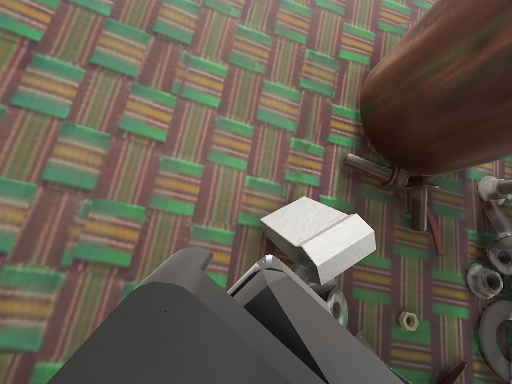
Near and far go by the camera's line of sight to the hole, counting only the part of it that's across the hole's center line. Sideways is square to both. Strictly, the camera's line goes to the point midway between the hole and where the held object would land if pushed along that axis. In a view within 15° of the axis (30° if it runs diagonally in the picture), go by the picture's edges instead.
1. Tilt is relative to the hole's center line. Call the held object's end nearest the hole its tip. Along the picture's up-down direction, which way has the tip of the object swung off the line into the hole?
Upward

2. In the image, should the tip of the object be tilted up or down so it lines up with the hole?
down

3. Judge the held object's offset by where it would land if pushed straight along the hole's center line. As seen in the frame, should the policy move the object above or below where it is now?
Above
